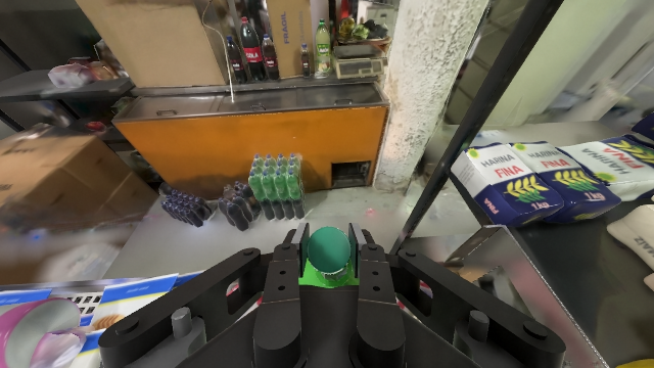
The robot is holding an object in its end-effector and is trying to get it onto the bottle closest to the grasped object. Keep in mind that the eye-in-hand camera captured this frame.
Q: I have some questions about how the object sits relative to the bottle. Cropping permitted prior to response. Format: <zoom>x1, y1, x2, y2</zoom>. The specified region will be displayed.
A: <zoom>260, 210, 370, 320</zoom>
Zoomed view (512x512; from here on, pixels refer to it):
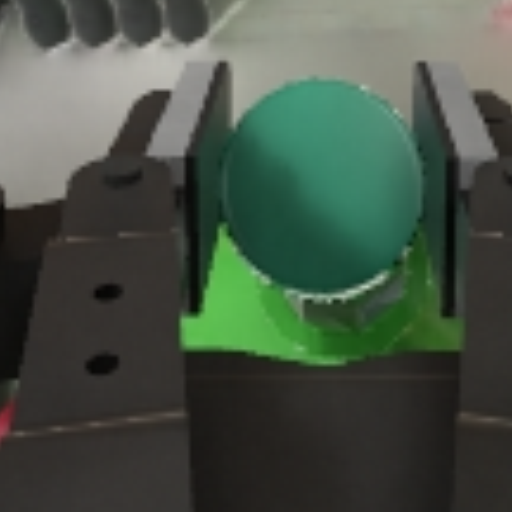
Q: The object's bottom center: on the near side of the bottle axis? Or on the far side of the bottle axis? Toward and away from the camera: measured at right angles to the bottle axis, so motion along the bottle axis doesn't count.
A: near side
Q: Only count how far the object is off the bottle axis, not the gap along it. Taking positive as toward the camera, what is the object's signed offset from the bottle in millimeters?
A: +2 mm
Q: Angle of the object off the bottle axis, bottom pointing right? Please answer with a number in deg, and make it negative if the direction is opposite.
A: -1
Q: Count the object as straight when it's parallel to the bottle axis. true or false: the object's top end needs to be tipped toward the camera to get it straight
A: false
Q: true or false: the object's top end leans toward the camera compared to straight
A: true
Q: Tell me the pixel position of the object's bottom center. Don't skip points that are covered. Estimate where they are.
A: (321, 194)
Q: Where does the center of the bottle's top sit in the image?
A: (341, 233)
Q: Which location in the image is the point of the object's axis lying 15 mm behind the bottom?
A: (321, 181)
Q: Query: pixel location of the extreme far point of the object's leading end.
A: (321, 95)
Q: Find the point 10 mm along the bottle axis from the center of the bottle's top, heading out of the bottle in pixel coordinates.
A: (341, 210)
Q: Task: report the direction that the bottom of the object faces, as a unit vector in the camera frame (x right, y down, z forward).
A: [0.01, 0.43, 0.91]
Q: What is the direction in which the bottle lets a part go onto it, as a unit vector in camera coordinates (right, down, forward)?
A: [0.02, 0.67, 0.74]
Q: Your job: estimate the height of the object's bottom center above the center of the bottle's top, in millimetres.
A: 22 mm
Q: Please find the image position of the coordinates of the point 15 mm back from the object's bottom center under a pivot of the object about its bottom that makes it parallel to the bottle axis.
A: (320, 151)
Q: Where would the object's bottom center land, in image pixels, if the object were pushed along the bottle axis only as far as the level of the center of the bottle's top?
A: (323, 246)
